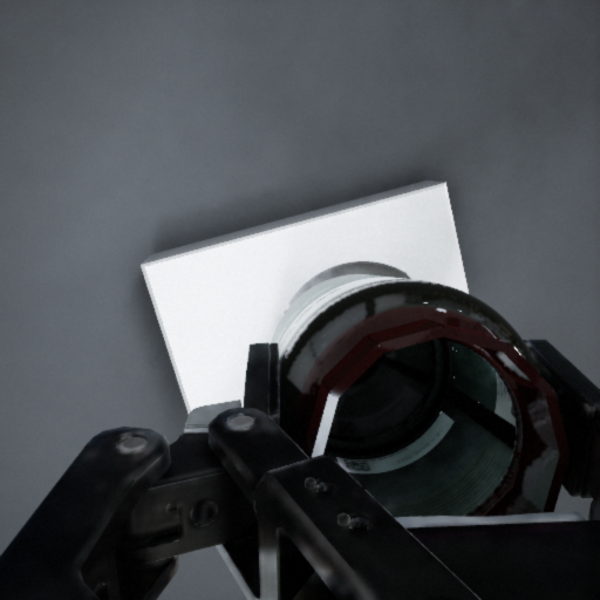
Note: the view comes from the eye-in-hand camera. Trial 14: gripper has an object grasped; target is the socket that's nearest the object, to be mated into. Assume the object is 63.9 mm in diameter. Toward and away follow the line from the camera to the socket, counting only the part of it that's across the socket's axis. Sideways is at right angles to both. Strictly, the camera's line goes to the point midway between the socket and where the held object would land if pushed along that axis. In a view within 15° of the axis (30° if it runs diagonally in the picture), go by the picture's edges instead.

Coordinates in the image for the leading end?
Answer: (356, 362)
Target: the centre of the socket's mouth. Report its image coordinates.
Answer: (360, 344)
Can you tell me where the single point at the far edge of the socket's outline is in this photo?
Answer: (397, 413)
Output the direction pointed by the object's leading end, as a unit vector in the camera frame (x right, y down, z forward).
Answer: [-0.05, -0.06, 1.00]
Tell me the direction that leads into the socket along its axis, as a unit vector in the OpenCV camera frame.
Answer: [-0.07, -0.21, 0.98]
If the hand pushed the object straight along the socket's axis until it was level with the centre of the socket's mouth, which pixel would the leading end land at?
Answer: (349, 349)
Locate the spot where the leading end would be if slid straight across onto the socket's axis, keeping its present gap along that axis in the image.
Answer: (368, 357)
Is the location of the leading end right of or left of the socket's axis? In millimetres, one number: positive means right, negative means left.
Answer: -4.6
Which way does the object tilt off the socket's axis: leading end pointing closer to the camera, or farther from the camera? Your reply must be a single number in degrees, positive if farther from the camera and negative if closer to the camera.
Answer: 8
